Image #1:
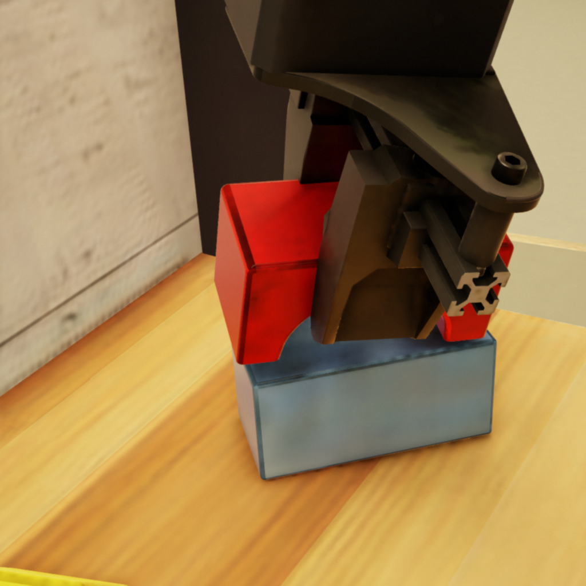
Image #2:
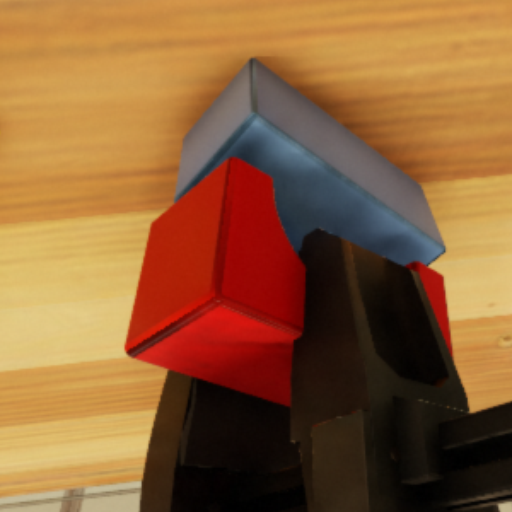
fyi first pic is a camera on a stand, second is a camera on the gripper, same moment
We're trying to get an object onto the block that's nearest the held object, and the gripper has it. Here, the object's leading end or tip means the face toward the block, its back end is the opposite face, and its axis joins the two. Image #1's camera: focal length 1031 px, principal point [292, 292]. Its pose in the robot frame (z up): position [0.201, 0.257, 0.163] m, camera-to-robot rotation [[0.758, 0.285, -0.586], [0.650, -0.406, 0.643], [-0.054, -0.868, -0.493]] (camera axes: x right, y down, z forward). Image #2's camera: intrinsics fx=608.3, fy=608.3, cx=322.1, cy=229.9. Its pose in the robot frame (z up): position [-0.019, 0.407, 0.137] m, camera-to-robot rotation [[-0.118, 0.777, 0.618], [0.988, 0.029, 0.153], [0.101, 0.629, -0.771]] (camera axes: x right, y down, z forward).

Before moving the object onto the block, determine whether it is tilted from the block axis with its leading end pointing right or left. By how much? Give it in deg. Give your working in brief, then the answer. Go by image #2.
Leading end at [305, 251]
10 mm back along its center line: [304, 291]
If it were straight, that would be at [309, 283]
The difference has a component of 6.3 px left
At about 4.81 px/mm, that's 6.3 / 4.81 = 1.3 mm
Its back end leans asin(1.3 / 10) = 7° that way, so its leading end points right
Final answer: Right, 7°
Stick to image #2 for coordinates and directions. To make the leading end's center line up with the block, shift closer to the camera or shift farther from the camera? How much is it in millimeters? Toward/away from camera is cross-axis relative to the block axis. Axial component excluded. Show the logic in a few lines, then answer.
Image #2: leading end at [305, 251], block at [319, 229]
Image #1: leading end at [348, 308], block at [360, 331]
Let g be the gap along the axis, d the offset away from image #2's camera, and s the offset to the right in image #2
s ≈ -3.6 mm
In image #2 it looks 4.3 mm out along the axis: 0.64 g + 0.77 d + 0.02 s = 4.3
In image #1 it looks 5.8 mm out along the axis: 0.85 g - 0.23 d + 0.47 s = 5.8
Solving: g = 8.5 mm, d = -1.3 mm
Final answer: Farther, 1.3 mm
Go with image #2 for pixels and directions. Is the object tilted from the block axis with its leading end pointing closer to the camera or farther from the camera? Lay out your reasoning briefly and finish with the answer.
Leading end at [305, 251]
10 mm back along its center line: [304, 291]
If it were straight, that would be at [309, 283]
The difference has a component of 8.6 px farther from the camera
At about 3.44 px/mm, that's 8.6 / 3.44 = 2.5 mm
Its back end leans asin(2.5 / 10) = 14° that way, so its leading end points closer to the camera
Final answer: Closer
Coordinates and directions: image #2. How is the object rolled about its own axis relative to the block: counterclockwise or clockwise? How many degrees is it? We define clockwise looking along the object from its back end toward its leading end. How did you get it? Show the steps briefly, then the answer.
Across its leading end, its midline runs from [187, 191] to [398, 298]
Matched to the block, that would run from [187, 191] to [398, 298]
So it's rolled about 0°
Final answer: 0°
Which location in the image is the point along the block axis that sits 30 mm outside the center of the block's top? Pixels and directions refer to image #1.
[357, 221]
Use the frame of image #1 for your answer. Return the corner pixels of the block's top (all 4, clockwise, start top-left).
[227, 323], [453, 284], [499, 340], [252, 386]
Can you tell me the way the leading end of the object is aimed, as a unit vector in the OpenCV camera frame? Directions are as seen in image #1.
[-0.11, 0.72, 0.68]
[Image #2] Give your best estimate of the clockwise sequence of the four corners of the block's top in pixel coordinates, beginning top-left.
[253, 110], [450, 251], [367, 318], [170, 205]
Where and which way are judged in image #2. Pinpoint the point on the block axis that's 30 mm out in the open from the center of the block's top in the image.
[334, 327]
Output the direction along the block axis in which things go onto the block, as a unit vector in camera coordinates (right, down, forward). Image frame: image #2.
[-0.10, -0.63, 0.77]
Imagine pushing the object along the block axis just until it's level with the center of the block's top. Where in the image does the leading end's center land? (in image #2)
[303, 227]
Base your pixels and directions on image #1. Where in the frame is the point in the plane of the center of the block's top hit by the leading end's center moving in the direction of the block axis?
[349, 337]
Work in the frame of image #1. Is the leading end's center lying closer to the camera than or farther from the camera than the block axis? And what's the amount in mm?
Closer, 2.6 mm
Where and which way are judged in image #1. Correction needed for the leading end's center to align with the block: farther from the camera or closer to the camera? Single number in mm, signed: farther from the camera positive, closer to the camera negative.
2.6
